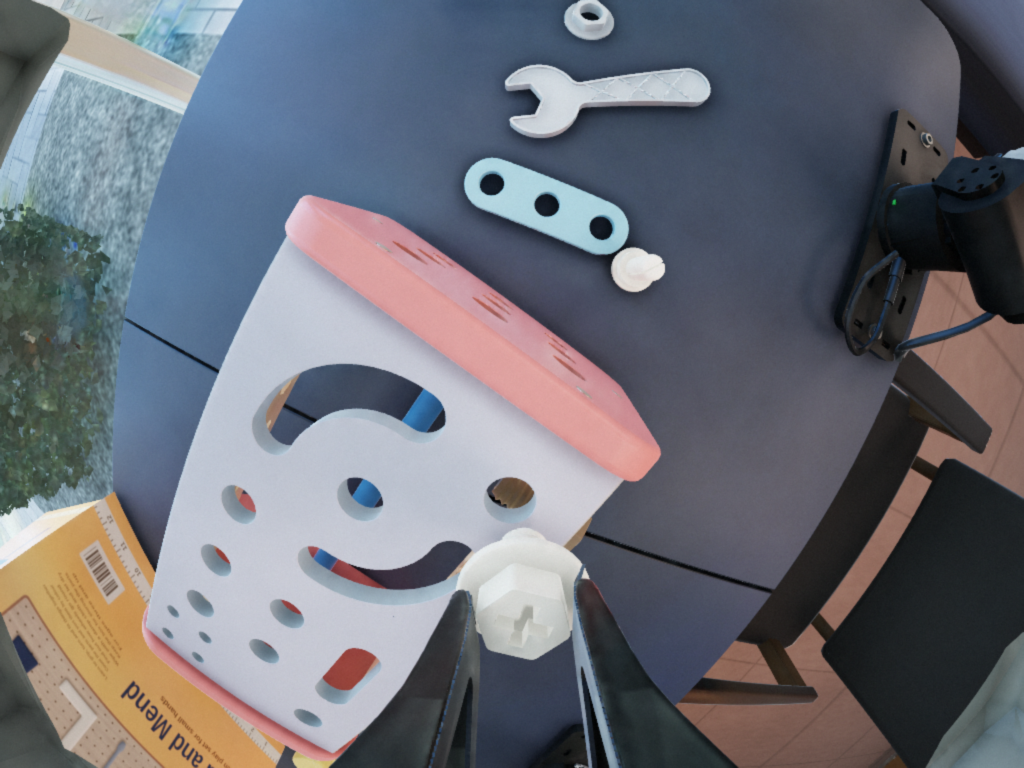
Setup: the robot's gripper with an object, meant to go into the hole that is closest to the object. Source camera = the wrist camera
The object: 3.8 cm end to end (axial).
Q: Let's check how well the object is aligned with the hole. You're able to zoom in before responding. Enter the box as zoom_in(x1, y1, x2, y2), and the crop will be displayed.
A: zoom_in(410, 430, 680, 700)
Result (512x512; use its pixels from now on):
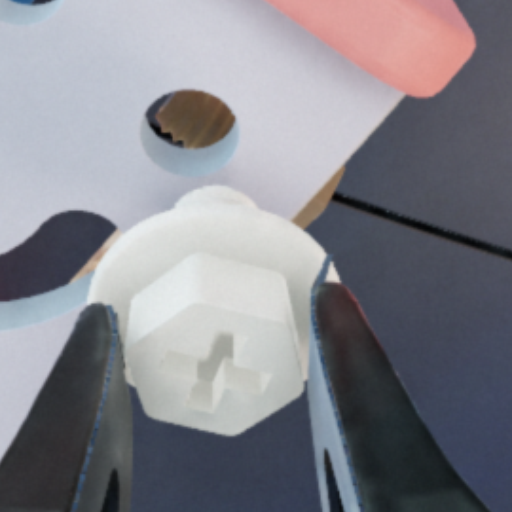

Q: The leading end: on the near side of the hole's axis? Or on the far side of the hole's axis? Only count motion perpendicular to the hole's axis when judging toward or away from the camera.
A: far side

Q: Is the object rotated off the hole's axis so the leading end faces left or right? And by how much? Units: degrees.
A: left, 1 deg
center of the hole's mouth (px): x=189, y=134
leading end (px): x=213, y=218
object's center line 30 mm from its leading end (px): x=212, y=334
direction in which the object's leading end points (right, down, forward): [0.02, -0.17, 0.99]
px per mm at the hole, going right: 6.4
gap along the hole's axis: 5.6 mm
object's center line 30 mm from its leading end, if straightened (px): x=209, y=344
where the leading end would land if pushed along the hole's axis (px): x=213, y=199
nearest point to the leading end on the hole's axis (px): x=187, y=151
